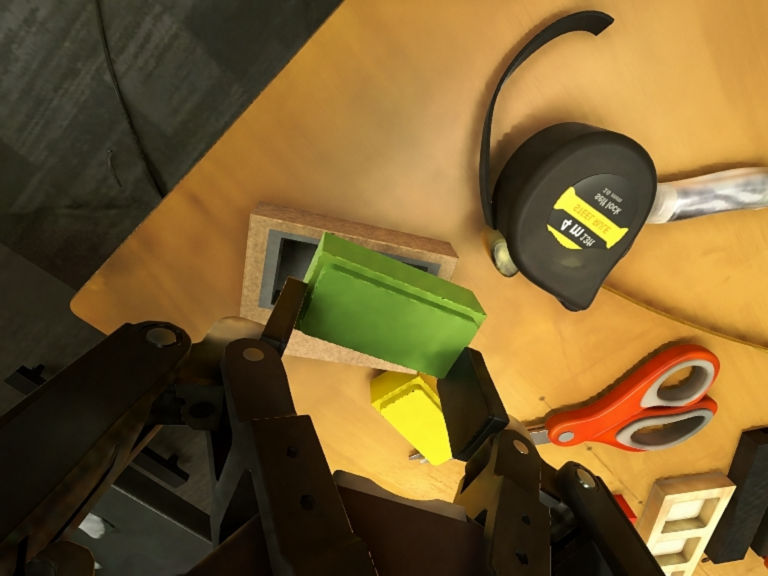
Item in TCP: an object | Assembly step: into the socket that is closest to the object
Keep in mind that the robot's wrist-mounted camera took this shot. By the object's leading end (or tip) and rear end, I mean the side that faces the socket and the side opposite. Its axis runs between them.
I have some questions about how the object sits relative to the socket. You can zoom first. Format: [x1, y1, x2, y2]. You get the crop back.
[200, 20, 650, 470]
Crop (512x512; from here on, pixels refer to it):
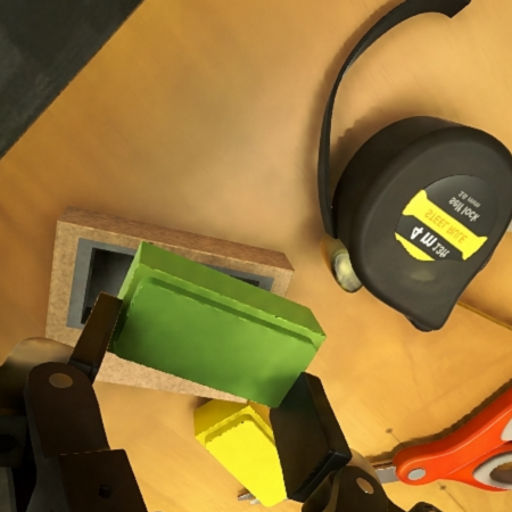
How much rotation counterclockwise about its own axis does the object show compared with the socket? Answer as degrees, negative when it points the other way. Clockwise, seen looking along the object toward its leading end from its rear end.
-11
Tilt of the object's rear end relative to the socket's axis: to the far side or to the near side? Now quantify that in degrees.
1° to the near side
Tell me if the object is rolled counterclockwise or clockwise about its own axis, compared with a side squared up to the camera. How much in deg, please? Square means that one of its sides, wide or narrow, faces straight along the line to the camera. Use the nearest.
33° clockwise
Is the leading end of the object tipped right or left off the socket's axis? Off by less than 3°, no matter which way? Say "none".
none
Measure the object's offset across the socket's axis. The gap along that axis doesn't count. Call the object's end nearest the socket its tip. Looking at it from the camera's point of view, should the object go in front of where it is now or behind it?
behind
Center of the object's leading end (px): [210, 313]
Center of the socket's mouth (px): [169, 302]
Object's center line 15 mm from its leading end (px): [213, 335]
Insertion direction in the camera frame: [-0.07, -0.47, 0.88]
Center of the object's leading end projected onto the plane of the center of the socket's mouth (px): [205, 286]
